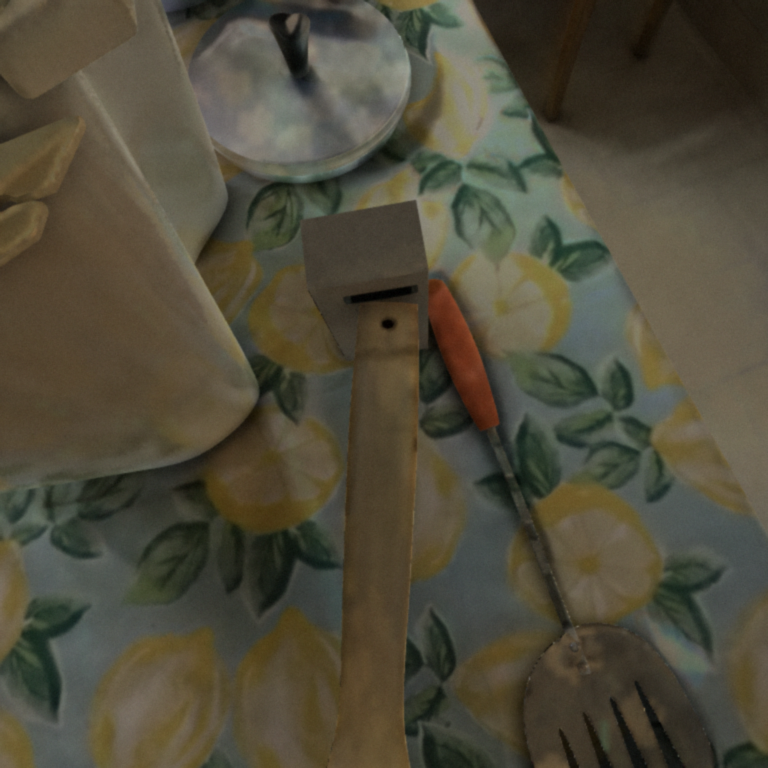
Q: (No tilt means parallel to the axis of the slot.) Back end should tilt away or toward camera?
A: away
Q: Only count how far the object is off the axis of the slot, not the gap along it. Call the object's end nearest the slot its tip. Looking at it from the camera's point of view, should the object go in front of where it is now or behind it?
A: front
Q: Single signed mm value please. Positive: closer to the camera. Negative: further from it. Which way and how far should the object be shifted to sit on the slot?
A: 5.5
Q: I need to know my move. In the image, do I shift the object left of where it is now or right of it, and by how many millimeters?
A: Left of it, 2.5 mm
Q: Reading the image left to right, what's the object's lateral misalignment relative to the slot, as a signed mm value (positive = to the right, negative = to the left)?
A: +2.5 mm
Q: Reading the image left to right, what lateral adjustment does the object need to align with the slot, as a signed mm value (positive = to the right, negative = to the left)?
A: -2.5 mm
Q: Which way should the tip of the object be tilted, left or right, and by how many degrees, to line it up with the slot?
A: Left, 8.4 degrees
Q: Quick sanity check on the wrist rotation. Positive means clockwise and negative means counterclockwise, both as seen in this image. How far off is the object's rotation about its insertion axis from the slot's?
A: 4.9°
